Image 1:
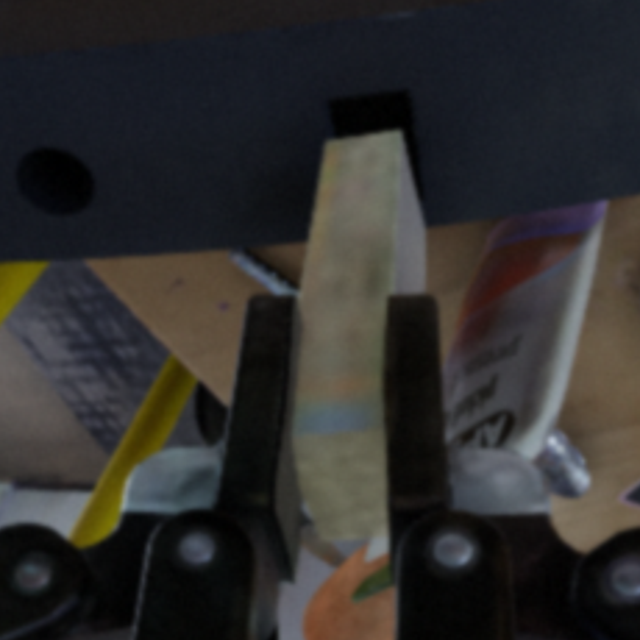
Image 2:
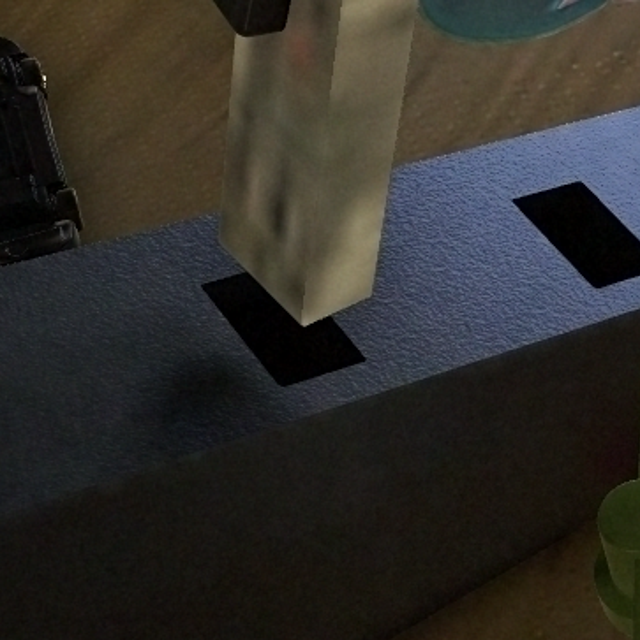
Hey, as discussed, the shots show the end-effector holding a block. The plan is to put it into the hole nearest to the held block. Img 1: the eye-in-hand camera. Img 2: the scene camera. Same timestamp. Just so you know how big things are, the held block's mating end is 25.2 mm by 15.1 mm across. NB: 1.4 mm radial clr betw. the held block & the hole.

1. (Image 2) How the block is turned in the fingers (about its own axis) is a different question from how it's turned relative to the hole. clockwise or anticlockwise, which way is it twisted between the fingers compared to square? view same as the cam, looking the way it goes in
anticlockwise
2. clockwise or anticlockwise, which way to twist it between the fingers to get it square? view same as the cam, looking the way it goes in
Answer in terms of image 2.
clockwise
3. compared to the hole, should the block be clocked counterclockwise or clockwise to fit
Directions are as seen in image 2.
clockwise
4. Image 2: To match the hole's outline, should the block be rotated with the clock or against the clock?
with
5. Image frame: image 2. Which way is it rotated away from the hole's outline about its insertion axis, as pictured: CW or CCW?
CCW
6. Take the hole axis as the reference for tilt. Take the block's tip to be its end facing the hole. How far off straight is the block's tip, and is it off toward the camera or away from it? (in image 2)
3°, away from the camera
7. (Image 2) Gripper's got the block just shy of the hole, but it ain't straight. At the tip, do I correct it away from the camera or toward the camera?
Toward
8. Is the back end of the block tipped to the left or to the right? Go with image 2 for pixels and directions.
left
